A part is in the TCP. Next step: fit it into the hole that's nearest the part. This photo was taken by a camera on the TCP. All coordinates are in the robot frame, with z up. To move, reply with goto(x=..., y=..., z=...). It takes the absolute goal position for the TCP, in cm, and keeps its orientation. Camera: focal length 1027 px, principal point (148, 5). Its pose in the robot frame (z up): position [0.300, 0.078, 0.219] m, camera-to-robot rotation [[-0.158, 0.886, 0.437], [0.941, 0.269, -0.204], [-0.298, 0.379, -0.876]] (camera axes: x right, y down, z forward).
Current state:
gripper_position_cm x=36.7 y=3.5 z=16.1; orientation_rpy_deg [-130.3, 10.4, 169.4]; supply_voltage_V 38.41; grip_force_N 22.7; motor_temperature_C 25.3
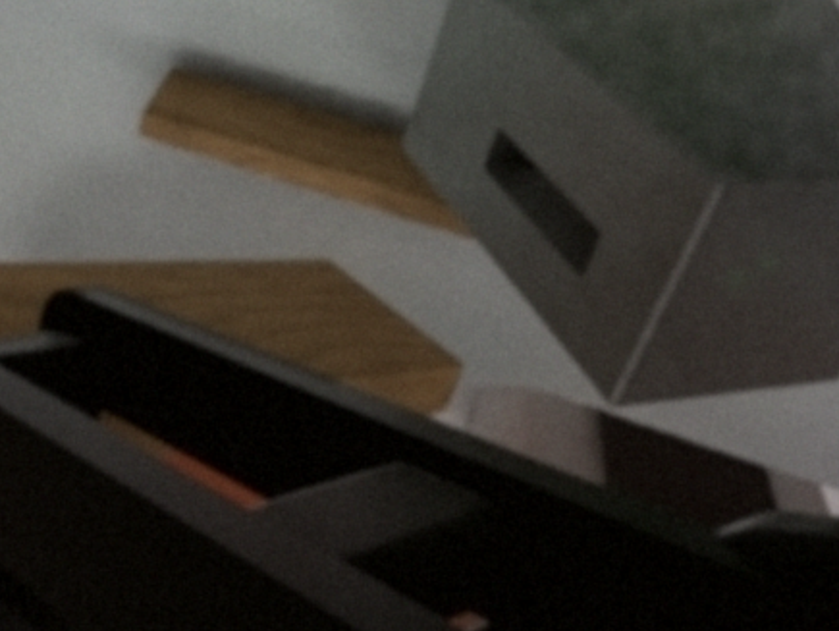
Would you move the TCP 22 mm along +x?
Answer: goto(x=38.9, y=3.5, z=16.1)
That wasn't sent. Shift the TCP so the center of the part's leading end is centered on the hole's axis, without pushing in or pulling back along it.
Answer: goto(x=35.9, y=2.7, z=14.9)
